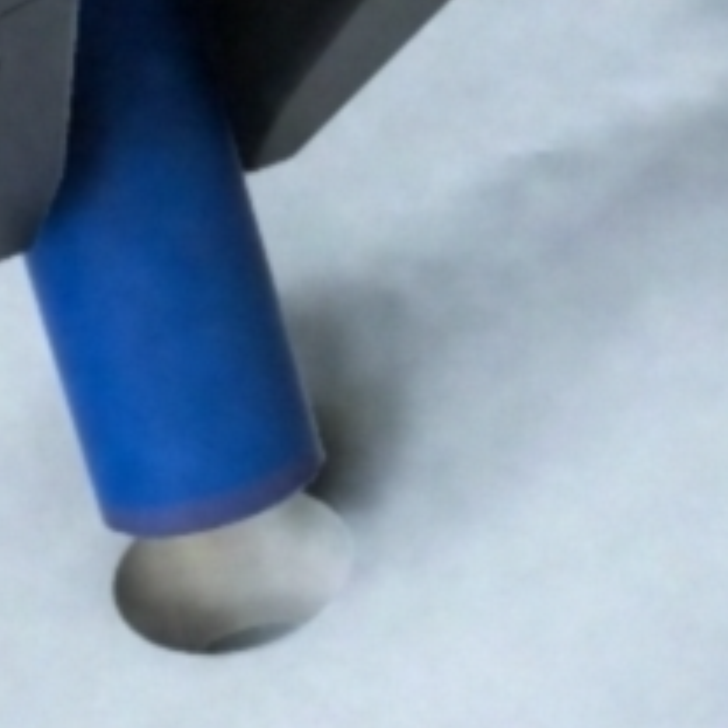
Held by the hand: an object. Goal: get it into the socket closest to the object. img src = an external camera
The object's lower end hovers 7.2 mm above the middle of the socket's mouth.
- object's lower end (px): (214,493)
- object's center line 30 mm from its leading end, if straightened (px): (122,157)
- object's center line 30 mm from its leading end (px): (94,87)
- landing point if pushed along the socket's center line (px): (235,567)
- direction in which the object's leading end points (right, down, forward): [0.26, 0.92, 0.28]
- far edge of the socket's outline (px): (210,490)
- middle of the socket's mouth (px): (231,567)
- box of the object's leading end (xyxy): [103, 446, 325, 541]

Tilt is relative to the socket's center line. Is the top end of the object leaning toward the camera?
No

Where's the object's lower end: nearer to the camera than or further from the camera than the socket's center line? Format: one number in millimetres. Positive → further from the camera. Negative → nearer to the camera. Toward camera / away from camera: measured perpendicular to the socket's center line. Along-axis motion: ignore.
-0.2

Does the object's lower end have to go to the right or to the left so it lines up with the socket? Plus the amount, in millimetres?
left, 0.2 mm

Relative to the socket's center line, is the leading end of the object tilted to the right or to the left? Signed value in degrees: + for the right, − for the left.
1
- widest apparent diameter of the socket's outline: 239 px
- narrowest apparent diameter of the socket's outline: 159 px
